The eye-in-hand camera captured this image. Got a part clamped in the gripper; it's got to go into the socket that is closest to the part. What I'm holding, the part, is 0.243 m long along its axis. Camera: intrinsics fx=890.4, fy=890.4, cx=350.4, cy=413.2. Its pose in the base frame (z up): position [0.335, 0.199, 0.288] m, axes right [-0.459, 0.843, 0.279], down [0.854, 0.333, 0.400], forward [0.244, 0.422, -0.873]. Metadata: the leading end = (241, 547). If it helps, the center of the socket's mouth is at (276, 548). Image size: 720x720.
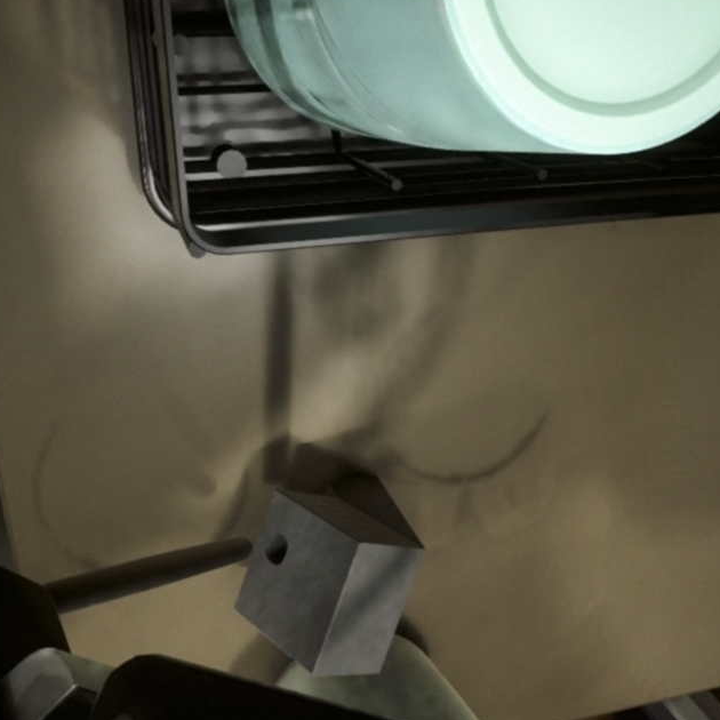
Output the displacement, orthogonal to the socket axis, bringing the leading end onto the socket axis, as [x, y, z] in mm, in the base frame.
[-4.3, 1.9, 5.0]
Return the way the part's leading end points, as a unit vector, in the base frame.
[0.24, 0.57, -0.79]
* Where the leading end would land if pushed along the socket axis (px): (263, 549)
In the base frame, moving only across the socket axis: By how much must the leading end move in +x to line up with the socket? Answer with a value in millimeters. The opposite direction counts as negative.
-4
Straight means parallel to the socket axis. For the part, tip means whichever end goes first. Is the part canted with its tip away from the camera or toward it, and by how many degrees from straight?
Tip away from the camera, 36°
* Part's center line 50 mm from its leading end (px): (193, 560)
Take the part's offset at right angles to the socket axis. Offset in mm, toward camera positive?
-7 mm
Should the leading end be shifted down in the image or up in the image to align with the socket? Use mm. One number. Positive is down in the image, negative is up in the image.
-1
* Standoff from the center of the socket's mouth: 9 mm
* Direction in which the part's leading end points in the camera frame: [0.15, 0.08, 0.99]
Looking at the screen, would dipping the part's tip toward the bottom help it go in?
Yes
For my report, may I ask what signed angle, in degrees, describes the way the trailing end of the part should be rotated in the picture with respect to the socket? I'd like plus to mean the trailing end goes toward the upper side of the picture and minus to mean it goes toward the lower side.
+5°
